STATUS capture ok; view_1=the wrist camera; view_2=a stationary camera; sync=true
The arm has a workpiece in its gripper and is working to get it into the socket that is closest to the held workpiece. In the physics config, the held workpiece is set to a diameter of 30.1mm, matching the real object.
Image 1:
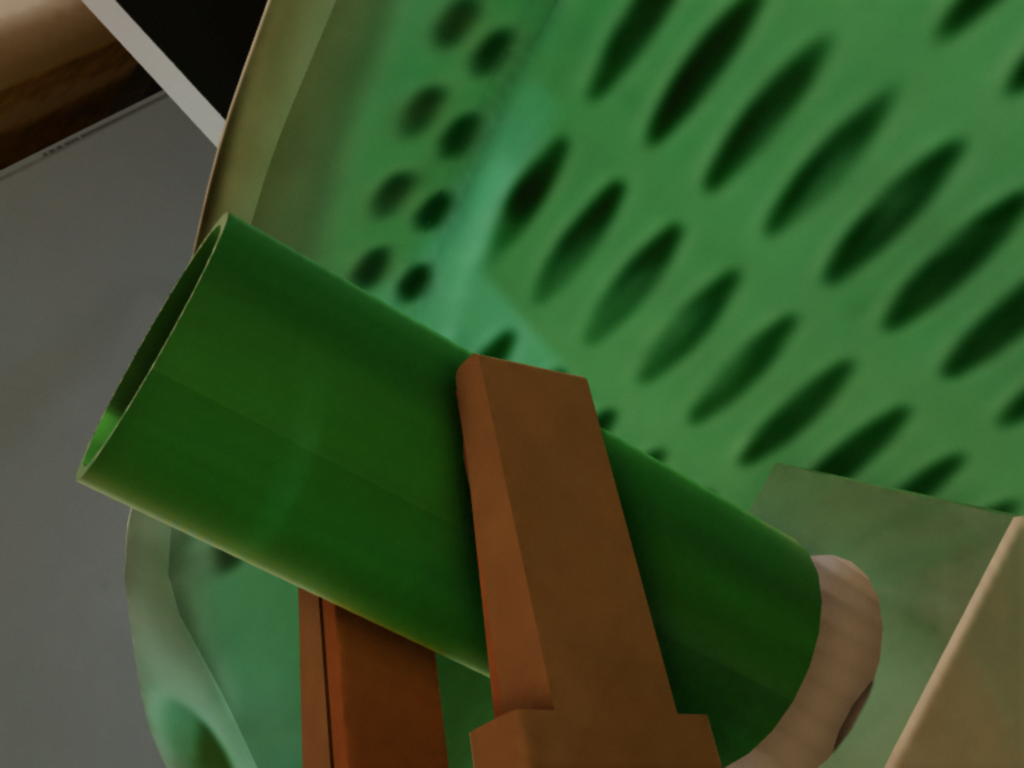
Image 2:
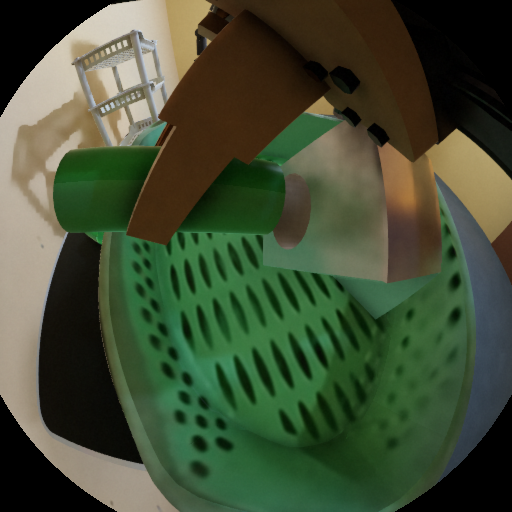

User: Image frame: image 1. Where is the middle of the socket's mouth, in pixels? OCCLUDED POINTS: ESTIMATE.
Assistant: (779, 671)
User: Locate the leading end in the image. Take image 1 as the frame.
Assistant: (730, 648)
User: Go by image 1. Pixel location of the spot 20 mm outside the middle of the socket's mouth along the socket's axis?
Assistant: (660, 598)
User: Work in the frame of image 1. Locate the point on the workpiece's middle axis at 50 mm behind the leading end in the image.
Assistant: (373, 460)
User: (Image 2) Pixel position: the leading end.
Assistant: (265, 197)
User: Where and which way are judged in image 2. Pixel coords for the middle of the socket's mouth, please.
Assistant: (288, 211)
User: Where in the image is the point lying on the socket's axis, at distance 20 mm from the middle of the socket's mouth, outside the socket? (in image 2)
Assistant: (243, 206)
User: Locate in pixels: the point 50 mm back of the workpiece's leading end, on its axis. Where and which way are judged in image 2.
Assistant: (135, 188)
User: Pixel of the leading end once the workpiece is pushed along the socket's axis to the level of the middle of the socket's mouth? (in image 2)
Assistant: (288, 201)
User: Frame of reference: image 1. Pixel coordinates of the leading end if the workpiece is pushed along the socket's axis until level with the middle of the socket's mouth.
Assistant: (795, 687)
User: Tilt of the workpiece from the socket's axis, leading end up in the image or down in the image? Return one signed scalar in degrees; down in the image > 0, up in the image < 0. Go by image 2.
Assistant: 1
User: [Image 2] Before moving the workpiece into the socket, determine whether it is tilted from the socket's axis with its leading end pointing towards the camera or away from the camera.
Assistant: Away
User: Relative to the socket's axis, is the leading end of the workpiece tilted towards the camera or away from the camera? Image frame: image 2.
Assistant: Away
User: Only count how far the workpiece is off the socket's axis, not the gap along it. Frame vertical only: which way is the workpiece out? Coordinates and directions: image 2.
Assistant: Toward the top
